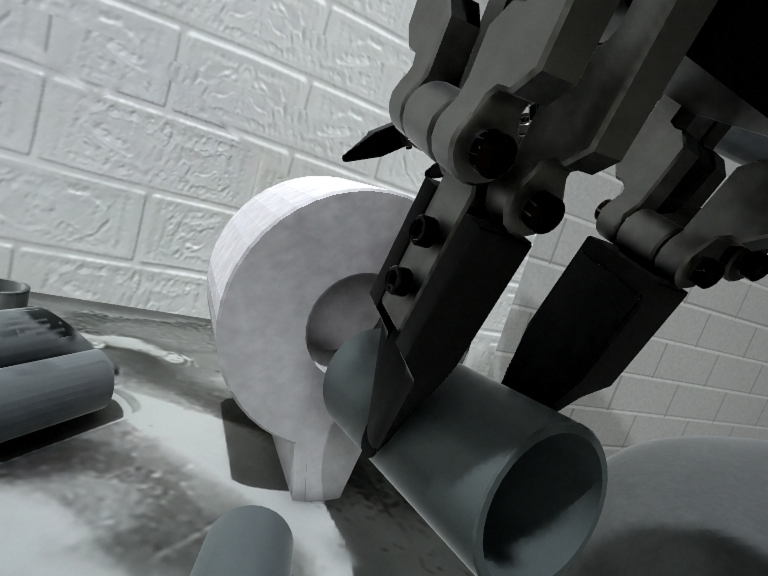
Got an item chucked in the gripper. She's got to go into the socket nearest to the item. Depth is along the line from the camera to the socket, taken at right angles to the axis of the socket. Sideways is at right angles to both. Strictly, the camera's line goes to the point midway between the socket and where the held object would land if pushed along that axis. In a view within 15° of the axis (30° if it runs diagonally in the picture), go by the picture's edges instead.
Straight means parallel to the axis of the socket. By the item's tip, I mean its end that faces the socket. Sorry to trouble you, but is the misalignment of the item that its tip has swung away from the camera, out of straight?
Yes
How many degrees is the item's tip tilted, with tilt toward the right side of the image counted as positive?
-8°
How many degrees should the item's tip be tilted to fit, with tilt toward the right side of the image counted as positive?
8°
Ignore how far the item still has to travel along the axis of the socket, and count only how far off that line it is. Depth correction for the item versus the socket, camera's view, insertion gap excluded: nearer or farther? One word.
nearer
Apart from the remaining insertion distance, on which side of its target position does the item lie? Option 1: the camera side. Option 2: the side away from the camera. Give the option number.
2
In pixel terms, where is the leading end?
(373, 380)
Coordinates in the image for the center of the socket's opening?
(362, 328)
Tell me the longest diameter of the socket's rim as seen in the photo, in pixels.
116 px
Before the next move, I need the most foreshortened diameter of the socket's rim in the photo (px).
100 px
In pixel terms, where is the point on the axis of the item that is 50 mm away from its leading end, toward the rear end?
(480, 461)
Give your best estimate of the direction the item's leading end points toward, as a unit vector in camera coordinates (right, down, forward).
[-0.47, -0.16, 0.87]
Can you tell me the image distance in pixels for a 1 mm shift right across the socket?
3.3
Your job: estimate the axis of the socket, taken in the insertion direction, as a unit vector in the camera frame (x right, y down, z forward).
[-0.39, -0.28, 0.88]
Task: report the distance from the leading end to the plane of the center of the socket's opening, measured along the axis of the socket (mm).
7 mm
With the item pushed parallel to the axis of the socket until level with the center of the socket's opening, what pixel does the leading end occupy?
(365, 370)
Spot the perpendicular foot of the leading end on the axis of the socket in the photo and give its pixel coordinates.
(370, 337)
